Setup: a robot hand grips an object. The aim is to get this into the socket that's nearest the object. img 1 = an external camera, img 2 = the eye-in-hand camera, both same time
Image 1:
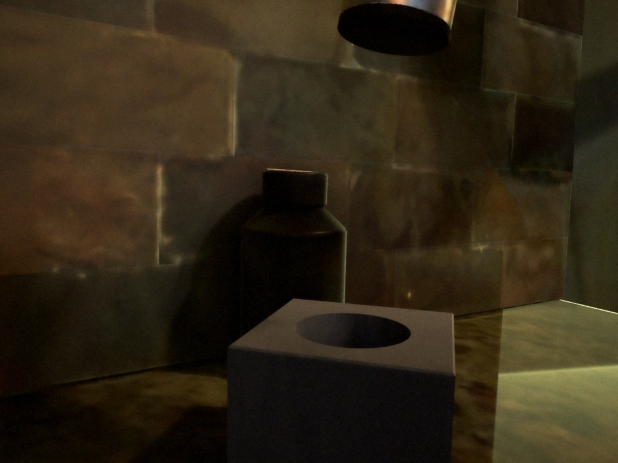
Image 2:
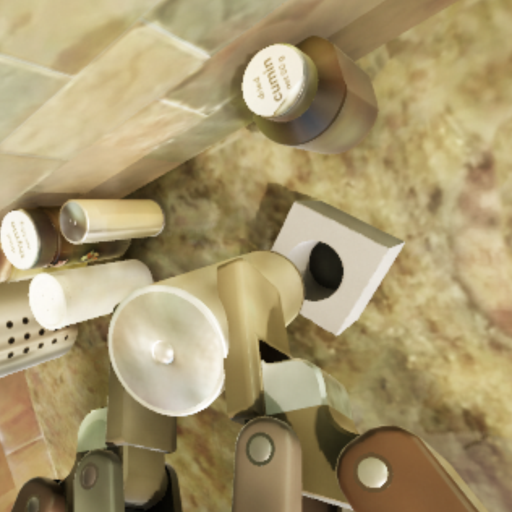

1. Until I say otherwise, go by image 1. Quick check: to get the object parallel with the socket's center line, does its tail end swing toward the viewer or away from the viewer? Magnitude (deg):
3° toward
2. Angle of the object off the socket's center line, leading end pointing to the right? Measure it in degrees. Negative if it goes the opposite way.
-8
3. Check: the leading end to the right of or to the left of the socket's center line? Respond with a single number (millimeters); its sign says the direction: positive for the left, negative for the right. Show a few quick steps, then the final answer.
Leading end at [392, 37], socket at [351, 328]
Gap along the axis ≈ 81.4 mm
Pushed straight in, it lands at [381, 323]
Its miss has a component of 28.9 px to the right
Scale that way ≈ 3.49 px/mm
Offset = 28.9 / 3.49 = 8.3 mm
So: -8.3
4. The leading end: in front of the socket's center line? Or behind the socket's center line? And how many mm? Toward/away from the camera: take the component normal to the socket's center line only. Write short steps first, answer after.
Image 1: leading end at [392, 37], socket at [351, 328]
Image 2: leading end at [263, 290], socket at [312, 271]
Let g be the gap along the axis, d the offset away from image 1's camera, and s the offset to the right in image 1
s ≈ 8.3 mm
In image 1 it looks 79.7 mm out along the axis: 0.96 g + 0.29 d - 0.01 s = 79.7
In image 2 it looks 0.5 mm across the axis (down is positive): -0.76 d + 0.65 s = 0.5
Solving: g = 81.2 mm, d = 6.4 mm
So: 6.4 mm behind
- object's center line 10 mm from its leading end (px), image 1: [398, 1]
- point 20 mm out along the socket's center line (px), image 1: [354, 258]
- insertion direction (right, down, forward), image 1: [-0.02, 0.99, 0.10]
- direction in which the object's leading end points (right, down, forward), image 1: [-0.17, 0.98, 0.07]
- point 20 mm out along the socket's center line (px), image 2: [298, 276]
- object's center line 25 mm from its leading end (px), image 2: [242, 303]
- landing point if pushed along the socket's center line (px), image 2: [331, 265]
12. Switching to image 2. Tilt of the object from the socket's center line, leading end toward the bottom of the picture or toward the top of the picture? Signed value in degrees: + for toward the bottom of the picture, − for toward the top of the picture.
-3
